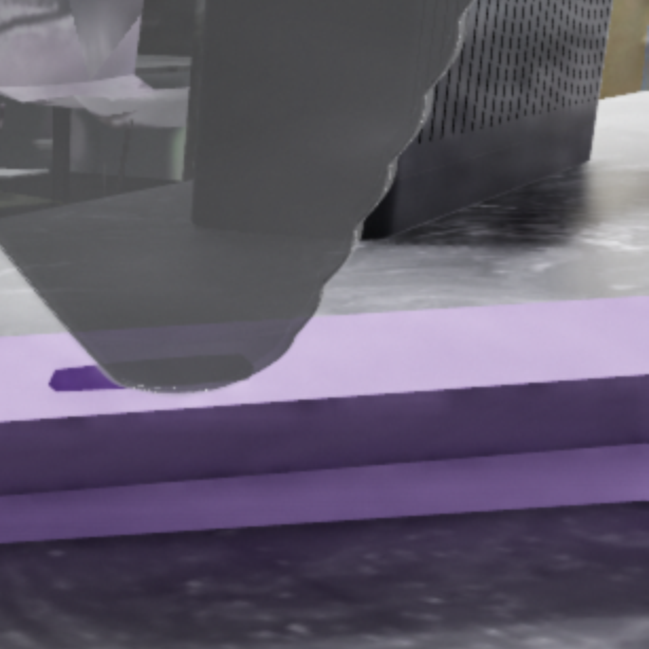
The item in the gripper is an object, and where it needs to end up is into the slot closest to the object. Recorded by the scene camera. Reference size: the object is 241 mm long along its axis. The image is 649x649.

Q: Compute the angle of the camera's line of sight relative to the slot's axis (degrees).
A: 28.2°
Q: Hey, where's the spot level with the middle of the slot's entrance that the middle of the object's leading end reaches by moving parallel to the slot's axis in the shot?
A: (190, 400)
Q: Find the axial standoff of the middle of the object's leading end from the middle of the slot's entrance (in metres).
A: 0.003 m
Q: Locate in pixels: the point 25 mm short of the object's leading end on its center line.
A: (196, 266)
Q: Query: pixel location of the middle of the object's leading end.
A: (200, 390)
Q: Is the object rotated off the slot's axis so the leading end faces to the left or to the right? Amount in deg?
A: right, 19.8°
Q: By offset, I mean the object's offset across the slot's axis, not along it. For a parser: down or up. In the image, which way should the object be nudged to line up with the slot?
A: up
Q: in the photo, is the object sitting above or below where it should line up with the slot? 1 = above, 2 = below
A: 2
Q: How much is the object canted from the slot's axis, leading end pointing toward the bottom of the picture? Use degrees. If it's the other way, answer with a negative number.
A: 9.0
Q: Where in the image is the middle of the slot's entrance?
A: (151, 372)
